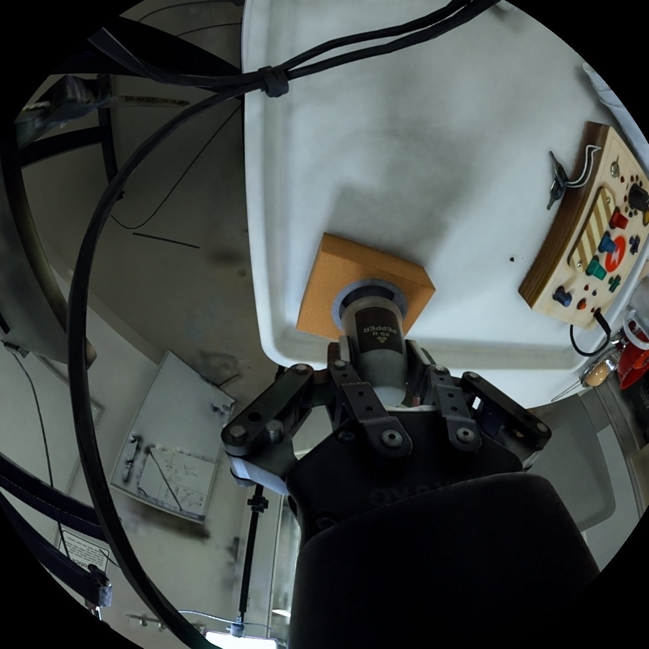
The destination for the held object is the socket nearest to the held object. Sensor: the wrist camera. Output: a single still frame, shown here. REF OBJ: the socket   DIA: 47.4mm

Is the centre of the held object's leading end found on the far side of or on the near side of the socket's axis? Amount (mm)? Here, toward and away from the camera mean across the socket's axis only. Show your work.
Leading end at [371, 320], socket at [370, 311]
Gap along the axis ≈ 2.1 mm
Pushed straight in, it lands at [371, 319]
Its miss has a component of 7.2 px to the far side
Scale that way ≈ 1.02 px/mm
Offset = 7.2 / 1.02 = 7.1 mm
Answer: Far side, 7.1 mm
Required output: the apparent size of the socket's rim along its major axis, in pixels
62 px
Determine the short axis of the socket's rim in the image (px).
49 px
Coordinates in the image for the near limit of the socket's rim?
[365, 285]
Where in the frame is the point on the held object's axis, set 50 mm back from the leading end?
[378, 372]
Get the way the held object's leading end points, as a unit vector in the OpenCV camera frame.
[0.05, -0.65, 0.76]
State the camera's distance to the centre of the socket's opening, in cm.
19.3 cm
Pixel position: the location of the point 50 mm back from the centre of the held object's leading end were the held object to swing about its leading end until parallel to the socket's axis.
[378, 372]
